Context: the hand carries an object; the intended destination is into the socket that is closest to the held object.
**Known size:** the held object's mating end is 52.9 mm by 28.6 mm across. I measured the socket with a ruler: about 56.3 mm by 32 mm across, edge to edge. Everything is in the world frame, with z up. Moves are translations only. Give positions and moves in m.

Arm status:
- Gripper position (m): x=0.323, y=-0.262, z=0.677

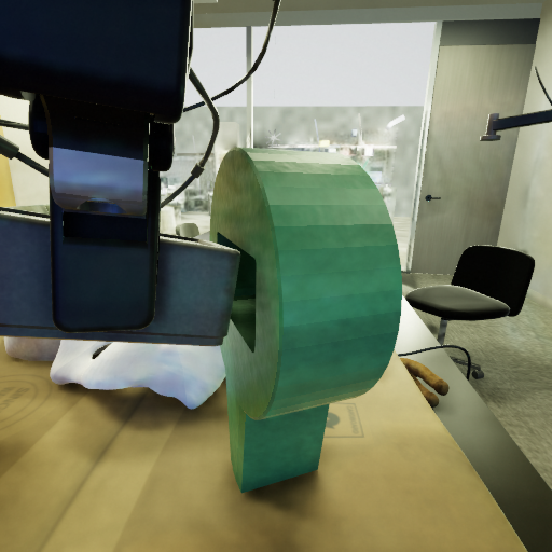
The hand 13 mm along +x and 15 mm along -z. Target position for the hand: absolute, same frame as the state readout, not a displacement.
x=0.336, y=-0.262, z=0.662
